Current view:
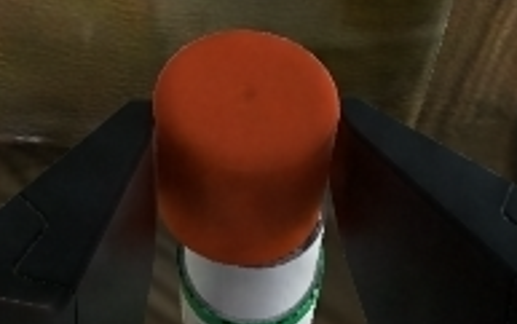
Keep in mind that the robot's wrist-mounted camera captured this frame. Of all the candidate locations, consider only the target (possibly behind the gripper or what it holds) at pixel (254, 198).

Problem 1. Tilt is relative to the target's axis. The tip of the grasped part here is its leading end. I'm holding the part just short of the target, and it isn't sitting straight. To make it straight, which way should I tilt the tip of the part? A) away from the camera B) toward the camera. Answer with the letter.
A
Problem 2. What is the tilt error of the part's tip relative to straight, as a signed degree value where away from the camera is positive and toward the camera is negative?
-3.2°
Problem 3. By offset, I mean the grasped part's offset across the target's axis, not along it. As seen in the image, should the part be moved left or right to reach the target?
Right
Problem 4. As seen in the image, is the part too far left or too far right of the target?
Too far left
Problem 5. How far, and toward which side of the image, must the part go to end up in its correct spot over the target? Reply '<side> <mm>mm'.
right 2.5mm
